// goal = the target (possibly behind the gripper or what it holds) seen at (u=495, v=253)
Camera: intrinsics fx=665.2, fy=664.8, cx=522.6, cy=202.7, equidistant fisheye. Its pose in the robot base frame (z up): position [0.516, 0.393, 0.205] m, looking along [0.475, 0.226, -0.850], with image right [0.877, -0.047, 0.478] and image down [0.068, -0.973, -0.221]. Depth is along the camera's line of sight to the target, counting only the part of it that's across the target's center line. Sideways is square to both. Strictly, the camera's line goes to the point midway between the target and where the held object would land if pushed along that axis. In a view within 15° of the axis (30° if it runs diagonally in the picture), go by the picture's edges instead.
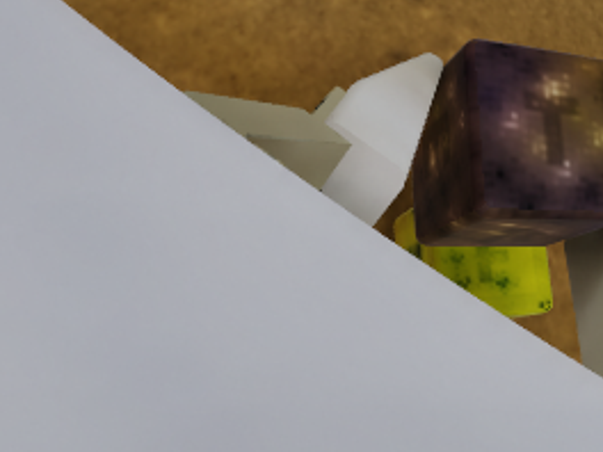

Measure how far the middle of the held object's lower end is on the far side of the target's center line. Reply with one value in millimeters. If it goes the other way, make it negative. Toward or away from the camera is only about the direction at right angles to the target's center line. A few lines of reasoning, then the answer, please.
Leading end at [478, 174], target at [495, 253]
Gap along the axis ≈ 26.0 mm
Pushed straight on, it lands at [439, 198]
Its miss has a component of 27.5 px to the near side
Scale that way ≈ 3.17 px/mm
Offset = 27.5 / 3.17 = 8.7 mm
Answer: -8.7
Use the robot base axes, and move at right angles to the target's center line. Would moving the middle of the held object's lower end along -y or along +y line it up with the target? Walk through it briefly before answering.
Move toward the bottom of the picture ≈ 20.7 mm, along [0.43, -0.90, 0.00]
Move to the far side ≈ 8.7 mm, along [0.90, 0.43, 0.00]
y: 20.7 × -0.9 + 8.7 × 0.43 = -14.9 mm
Answer: -y
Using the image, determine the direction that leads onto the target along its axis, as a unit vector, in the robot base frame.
[0.00, 0.00, -1.00]
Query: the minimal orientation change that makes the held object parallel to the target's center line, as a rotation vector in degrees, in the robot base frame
[0, 0, 0]
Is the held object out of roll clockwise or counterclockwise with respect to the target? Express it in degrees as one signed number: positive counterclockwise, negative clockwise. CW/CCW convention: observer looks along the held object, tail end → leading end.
-2
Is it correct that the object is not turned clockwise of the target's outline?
No
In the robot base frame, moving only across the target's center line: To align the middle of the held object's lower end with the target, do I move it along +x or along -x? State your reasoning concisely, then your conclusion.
Move toward the bottom of the picture ≈ 20.7 mm, along [0.43, -0.90, 0.00]
Move to the far side ≈ 8.7 mm, along [0.90, 0.43, 0.00]
x: 20.7 × 0.43 + 8.7 × 0.9 = 16.7 mm
Answer: +x
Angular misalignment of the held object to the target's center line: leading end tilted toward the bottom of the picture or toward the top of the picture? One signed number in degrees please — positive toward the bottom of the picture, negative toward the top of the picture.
0
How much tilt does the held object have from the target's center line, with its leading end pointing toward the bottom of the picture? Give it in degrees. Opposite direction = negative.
0
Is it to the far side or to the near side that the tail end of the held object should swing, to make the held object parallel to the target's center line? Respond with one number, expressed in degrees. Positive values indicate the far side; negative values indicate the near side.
0
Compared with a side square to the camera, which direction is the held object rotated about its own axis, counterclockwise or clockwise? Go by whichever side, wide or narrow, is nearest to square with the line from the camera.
Clockwise
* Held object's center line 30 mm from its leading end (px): [540, 137]
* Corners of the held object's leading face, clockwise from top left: [407, 99], [535, 113], [547, 247], [413, 246]
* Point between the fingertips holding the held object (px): [506, 156]
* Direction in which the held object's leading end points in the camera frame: [-0.48, 0.22, 0.85]
